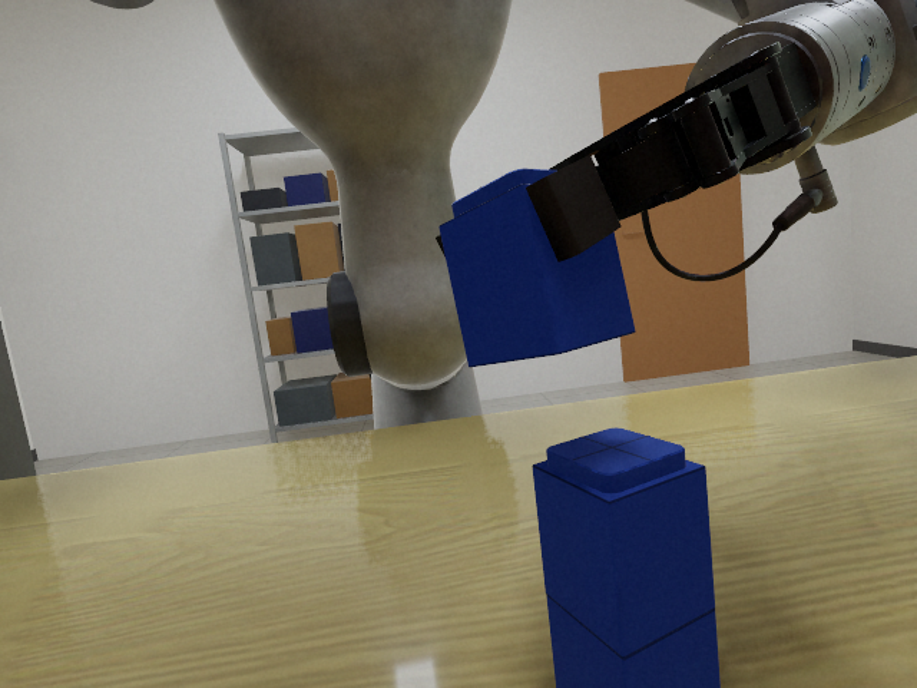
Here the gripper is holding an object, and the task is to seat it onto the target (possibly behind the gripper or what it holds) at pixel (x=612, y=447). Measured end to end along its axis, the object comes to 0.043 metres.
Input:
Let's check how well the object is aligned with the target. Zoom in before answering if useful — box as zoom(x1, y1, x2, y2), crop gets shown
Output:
zoom(280, 50, 790, 560)
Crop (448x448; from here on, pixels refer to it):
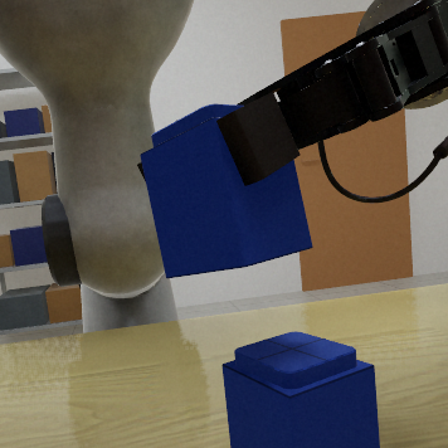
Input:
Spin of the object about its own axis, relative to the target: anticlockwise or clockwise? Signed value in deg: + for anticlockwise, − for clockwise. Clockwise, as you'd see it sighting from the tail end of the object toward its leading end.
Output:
15
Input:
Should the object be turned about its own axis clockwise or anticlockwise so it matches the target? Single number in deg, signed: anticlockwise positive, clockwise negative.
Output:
-15
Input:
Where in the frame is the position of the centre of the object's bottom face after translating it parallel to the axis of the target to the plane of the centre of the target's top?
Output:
(247, 350)
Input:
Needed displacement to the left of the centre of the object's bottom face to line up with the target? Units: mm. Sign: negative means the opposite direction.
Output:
-13.3
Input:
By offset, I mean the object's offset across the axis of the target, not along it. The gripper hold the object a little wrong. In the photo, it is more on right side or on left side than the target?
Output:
Left side
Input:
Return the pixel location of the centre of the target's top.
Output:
(292, 348)
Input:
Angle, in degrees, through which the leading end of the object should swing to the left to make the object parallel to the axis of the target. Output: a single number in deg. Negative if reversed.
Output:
7
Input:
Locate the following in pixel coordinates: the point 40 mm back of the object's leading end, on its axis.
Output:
(210, 131)
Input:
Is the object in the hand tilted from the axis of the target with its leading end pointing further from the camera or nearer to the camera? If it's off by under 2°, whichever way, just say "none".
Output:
nearer
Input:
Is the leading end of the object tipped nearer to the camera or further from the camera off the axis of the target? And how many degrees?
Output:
nearer, 6°
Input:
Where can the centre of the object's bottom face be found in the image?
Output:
(238, 263)
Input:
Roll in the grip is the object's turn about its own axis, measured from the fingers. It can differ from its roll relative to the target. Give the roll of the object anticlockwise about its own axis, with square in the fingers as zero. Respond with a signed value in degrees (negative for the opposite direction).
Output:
6
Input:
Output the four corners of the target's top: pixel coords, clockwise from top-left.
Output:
(229, 348), (295, 329), (362, 348), (288, 373)
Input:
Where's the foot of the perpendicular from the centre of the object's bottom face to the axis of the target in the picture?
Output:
(284, 259)
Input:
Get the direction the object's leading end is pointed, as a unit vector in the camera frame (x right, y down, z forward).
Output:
[0.21, 0.98, 0.01]
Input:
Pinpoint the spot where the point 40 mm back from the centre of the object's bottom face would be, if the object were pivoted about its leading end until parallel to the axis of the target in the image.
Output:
(224, 126)
